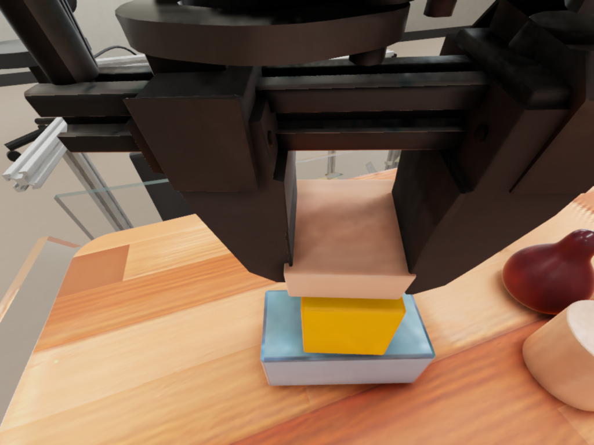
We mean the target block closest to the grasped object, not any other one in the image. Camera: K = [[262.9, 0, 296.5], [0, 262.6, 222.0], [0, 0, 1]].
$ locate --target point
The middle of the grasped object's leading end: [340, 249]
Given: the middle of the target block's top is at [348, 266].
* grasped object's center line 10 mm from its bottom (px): [343, 231]
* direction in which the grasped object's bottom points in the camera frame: [0.05, 0.58, 0.81]
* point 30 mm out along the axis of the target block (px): [360, 184]
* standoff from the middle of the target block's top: 5.1 mm
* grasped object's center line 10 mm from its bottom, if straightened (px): [343, 225]
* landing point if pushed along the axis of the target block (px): [339, 260]

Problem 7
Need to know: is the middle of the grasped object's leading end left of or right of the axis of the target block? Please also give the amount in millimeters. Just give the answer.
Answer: 2.8 mm left

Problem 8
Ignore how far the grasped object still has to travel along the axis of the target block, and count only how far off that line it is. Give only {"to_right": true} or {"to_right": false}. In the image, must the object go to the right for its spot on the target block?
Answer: {"to_right": true}

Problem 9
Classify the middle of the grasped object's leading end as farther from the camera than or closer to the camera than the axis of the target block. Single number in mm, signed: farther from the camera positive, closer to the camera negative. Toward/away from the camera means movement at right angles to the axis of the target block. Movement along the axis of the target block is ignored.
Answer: 1.7

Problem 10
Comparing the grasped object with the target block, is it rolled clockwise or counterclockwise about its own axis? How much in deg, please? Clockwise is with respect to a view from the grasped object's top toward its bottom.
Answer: 1 degree clockwise

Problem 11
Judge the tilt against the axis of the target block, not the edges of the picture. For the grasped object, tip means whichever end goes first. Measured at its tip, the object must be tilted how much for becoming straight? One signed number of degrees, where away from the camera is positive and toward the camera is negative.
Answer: -11°

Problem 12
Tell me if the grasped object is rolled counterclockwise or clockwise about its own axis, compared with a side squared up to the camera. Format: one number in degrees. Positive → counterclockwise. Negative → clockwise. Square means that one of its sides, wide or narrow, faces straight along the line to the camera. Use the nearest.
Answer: 11
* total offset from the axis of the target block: 3.2 mm
